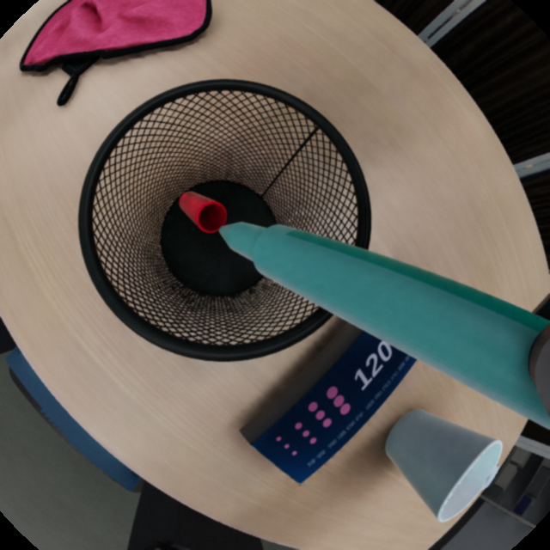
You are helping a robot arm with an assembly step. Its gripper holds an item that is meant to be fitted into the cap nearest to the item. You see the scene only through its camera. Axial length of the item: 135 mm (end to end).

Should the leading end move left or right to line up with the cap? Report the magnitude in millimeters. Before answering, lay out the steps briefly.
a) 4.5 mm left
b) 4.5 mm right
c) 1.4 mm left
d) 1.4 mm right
Leading end at (222, 229), cap at (212, 217)
Gap along the axis ≈ 23.7 mm
Pushed straight in, it lands at (203, 216)
Its miss has a component of 8.6 px left
Scale that way ≈ 1.93 px/mm
Offset = 8.6 / 1.93 = 4.5 mm
So: b
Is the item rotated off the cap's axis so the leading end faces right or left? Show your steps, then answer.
Leading end at (222, 229)
50 mm back along its center line: (310, 265)
If it were straight, that would be at (299, 287)
The difference has a component of 11.5 px right
At about 3.2 px/mm, that's 11.5 / 3.2 = 3.6 mm
Its tail end leans asin(3.6 / 50) = 4° that way, so its leading end points left
So: Left
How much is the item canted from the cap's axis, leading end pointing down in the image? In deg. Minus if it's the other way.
6
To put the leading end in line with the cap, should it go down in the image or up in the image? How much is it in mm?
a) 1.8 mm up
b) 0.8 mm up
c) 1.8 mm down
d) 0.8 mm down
c
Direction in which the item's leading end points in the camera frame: [-0.61, -0.32, 0.72]
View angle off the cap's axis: 26°
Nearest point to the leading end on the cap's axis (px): (232, 231)
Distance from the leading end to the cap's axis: 4.8 mm
